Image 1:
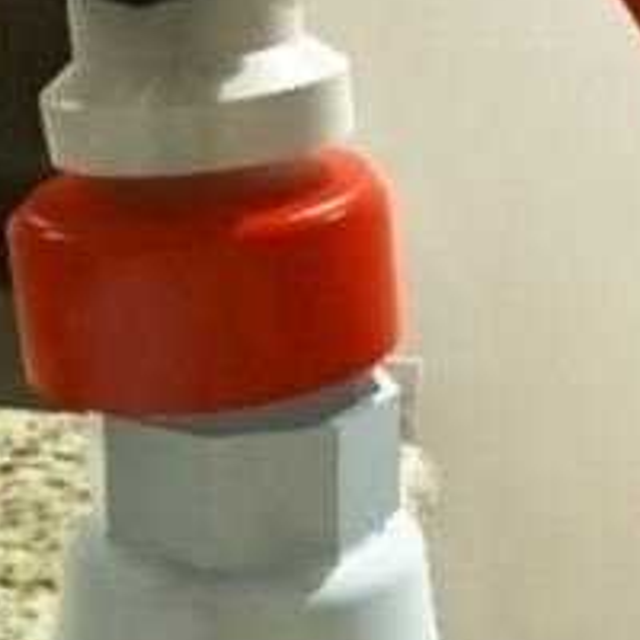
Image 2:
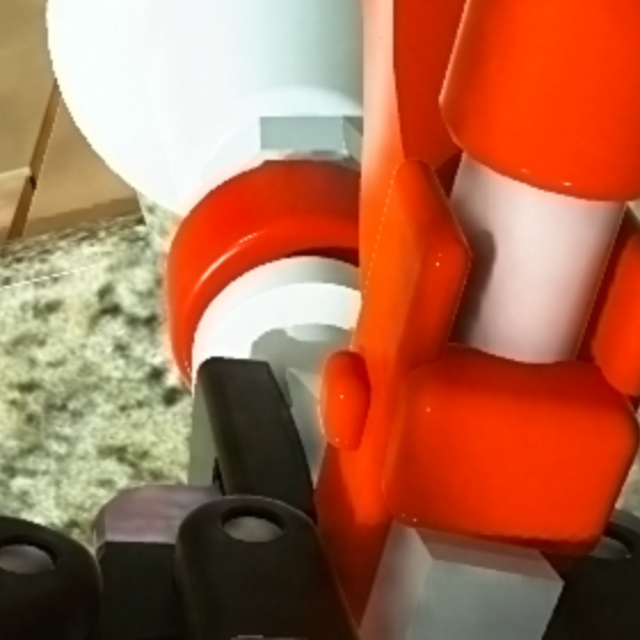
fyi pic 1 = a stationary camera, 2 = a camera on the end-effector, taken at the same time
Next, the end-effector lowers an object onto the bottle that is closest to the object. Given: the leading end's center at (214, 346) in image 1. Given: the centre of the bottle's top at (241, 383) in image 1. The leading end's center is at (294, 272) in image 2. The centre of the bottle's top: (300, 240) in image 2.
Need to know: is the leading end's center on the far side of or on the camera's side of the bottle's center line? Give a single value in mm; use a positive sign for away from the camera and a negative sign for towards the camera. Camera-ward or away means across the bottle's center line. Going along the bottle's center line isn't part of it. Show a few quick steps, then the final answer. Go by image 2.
Image 2: leading end at (294, 272), bottle at (300, 240)
Image 1: leading end at (214, 346), bottle at (241, 383)
Let g be the gap along the axis, d the offset away from image 2's camera, and s the offset to the right in image 2
s ≈ -1.2 mm
In image 2 it looks 4.1 mm out along the axis: 0.45 g + 0.89 d + 0.01 s = 4.1
In image 1 it looks 3.3 mm out along the axis: 0.95 g + 0.15 d - 0.28 s = 3.3
Solving: g = 2.6 mm, d = 3.3 mm
So: 3.3
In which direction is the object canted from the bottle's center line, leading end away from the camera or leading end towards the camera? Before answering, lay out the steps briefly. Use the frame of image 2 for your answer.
If it were straight, the object would be seen about 28° from end-on
It's seen about 33° from end-on
Its back end leans 33 - 28 = 5° away from the camera, so its leading end points towards the camera
So: Towards
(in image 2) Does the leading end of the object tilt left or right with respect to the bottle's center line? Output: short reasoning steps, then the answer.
Leading end at (294, 272)
50 mm back along its center line: (345, 534)
If it were straight, that would be at (311, 506)
The difference has a component of 32.4 px right
At about 10.07 px/mm, that's 32.4 / 10.07 = 3.2 mm
Its back end leans asin(3.2 / 50) = 4° that way, so its leading end points left
So: Left
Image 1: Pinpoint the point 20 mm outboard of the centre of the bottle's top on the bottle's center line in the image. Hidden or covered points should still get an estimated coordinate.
(238, 157)
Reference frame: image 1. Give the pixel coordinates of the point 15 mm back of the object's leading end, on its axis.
(195, 181)
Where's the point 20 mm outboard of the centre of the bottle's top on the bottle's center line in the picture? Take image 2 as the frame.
(307, 317)
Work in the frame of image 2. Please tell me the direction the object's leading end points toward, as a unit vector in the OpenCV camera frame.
[0.03, -0.50, 0.86]
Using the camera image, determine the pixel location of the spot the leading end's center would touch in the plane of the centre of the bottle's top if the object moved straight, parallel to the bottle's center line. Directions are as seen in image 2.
(293, 263)
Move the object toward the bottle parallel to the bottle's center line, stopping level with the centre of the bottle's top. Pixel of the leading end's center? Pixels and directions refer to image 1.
(215, 374)
